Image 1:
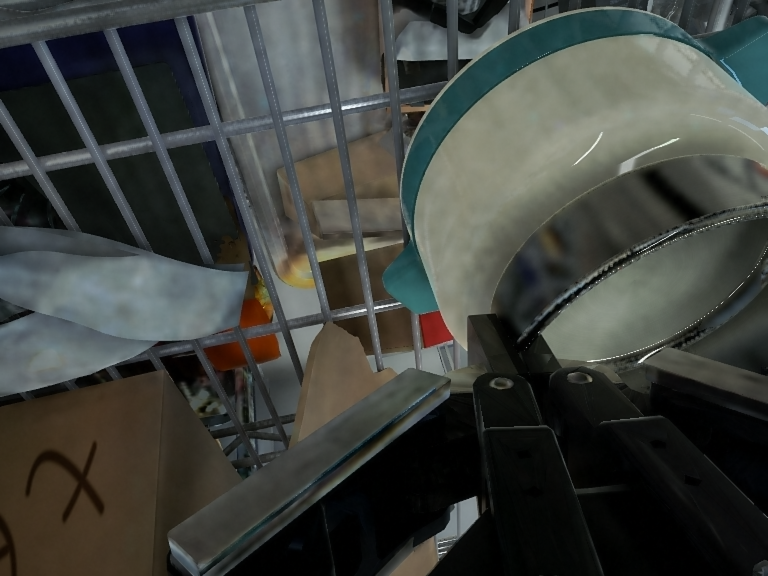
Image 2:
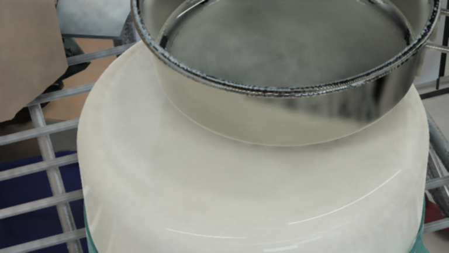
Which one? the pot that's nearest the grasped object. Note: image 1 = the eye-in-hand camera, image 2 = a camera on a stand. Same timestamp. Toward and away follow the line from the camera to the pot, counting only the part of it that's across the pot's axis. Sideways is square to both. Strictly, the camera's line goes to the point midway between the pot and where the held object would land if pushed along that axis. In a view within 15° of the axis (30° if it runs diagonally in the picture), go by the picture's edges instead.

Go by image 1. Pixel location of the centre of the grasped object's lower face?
(632, 276)
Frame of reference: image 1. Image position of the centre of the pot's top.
(625, 280)
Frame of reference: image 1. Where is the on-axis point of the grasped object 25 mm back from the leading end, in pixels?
(676, 343)
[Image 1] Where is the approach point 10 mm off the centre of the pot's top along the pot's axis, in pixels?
(640, 303)
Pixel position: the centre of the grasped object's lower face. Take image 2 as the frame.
(285, 58)
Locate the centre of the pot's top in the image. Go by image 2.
(248, 107)
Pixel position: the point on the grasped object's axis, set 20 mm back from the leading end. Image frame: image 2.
(285, 11)
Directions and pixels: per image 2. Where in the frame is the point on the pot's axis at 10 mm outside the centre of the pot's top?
(247, 85)
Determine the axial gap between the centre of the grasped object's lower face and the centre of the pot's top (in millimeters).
12 mm
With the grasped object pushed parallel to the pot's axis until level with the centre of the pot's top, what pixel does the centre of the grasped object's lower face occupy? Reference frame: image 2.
(285, 84)
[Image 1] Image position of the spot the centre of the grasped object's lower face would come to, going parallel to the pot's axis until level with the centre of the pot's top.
(615, 249)
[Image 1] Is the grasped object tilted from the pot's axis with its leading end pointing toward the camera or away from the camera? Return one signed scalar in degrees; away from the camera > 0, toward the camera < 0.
0
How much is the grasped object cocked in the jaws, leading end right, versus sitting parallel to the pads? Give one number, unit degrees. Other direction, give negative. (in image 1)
-8
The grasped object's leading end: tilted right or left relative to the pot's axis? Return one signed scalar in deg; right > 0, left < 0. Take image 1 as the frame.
0
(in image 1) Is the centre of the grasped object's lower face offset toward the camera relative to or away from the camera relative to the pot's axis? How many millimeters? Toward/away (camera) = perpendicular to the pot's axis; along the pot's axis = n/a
toward, 17 mm
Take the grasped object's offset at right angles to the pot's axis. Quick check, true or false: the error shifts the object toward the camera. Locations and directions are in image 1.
True
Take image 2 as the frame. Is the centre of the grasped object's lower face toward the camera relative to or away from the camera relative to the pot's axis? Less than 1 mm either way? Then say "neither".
away
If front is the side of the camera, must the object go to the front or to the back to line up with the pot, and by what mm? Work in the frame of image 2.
To the front, 11 mm.
